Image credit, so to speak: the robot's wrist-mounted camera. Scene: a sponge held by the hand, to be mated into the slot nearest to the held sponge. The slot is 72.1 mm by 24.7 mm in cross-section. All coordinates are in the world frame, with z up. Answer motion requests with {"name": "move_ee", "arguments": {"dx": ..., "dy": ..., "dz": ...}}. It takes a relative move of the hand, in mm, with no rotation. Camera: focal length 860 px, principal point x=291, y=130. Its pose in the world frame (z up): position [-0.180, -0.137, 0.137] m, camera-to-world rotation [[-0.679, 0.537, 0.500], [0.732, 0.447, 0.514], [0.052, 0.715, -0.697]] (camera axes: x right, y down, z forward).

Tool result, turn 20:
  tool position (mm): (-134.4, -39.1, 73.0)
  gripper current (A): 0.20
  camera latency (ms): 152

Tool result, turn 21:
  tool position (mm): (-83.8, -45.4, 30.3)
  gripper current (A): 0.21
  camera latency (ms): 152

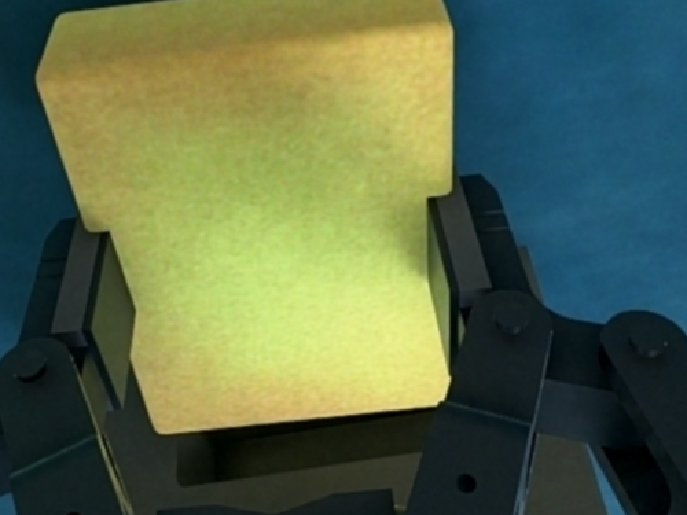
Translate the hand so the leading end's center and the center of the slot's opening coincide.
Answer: {"name": "move_ee", "arguments": {"dx": 9.6, "dy": 14.5, "dz": 0.1}}
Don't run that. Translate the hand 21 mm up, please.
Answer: {"name": "move_ee", "arguments": {"dx": 0.0, "dy": 0.0, "dz": 21.0}}
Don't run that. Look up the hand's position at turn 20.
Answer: (-134.4, -39.1, 73.0)
